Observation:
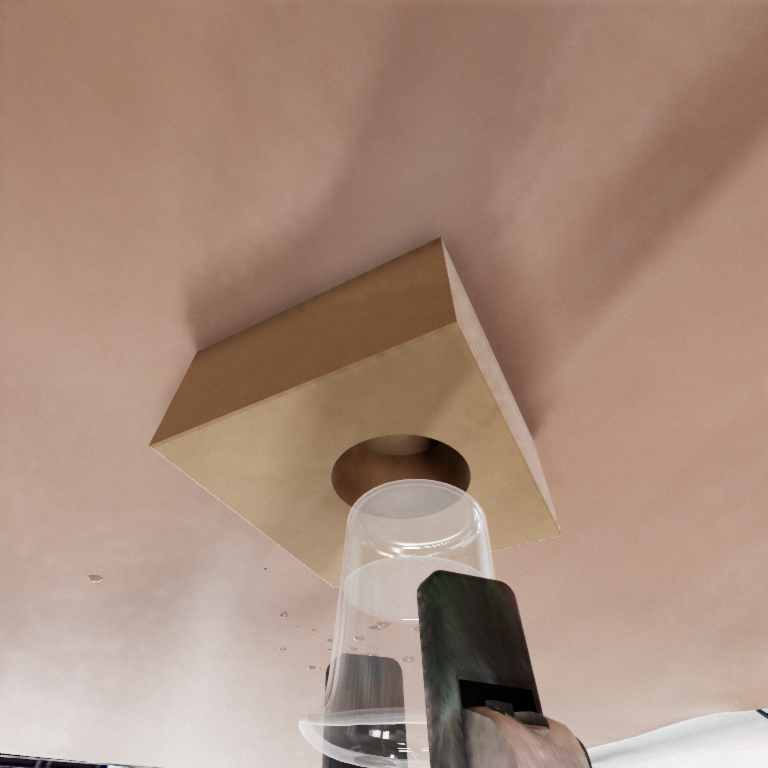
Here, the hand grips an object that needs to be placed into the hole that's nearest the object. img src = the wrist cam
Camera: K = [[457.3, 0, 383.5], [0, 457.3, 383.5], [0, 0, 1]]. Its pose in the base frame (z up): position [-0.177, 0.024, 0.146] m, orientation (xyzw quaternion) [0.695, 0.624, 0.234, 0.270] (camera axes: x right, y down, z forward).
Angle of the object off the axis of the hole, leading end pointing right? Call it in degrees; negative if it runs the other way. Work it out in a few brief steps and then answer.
Leading end at (416, 514)
50 mm back along its center line: (418, 695)
If it were straight, that would be at (425, 696)
The difference has a component of 6.9 px left
At about 4.17 px/mm, that's 6.9 / 4.17 = 1.7 mm
Its back end leans asin(1.7 / 50) = 2° that way, so its leading end points right
Answer: 2
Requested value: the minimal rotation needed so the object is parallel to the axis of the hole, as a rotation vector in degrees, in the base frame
[-2, 1, 0]
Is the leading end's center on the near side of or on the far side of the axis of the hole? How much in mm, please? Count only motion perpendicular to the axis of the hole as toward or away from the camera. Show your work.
Leading end at (416, 514), hole at (400, 480)
Gap along the axis ≈ 13.6 mm
Pushed straight in, it lands at (414, 479)
Its miss has a component of 1.0 px to the near side
Scale that way ≈ 1.75 px/mm
Offset = 1.0 / 1.75 = 0.6 mm
Answer: Near side, 0.6 mm
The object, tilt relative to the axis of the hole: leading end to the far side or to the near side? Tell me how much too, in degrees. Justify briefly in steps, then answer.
If it were straight, the object would be seen about 58° from end-on
It's seen about 57° from end-on
Its back end leans 58 - 57 = 1° to the near side, so its leading end points to the far side
Answer: Far side, 1 deg
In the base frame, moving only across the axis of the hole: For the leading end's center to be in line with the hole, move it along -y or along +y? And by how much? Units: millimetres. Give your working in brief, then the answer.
Move right ≈ -4.9 mm, along [0.06, 1.00, 0.00]
Move to the far side ≈ 0.6 mm, along [1.00, -0.06, 0.00]
y: -4.9 × 1.0 + 0.6 × -0.06 = -4.9 mm
Answer: -y, 4.9 mm
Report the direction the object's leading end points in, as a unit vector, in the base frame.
[0.02, 0.03, -1.00]
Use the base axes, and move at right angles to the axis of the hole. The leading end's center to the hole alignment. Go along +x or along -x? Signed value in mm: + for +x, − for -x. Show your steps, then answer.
Move right ≈ -4.9 mm, along [0.06, 1.00, 0.00]
Move to the far side ≈ 0.6 mm, along [1.00, -0.06, 0.00]
x: -4.9 × 0.06 + 0.6 × 1.0 = 0.3 mm
Answer: 0.3
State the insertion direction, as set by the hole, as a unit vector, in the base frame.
[0.00, 0.00, -1.00]
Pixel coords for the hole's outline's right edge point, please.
(470, 479)
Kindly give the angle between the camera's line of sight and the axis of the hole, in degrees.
54 deg
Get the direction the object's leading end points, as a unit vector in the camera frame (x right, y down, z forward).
[0.05, -0.66, 0.75]
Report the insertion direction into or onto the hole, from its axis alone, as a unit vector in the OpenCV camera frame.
[0.01, -0.67, 0.74]
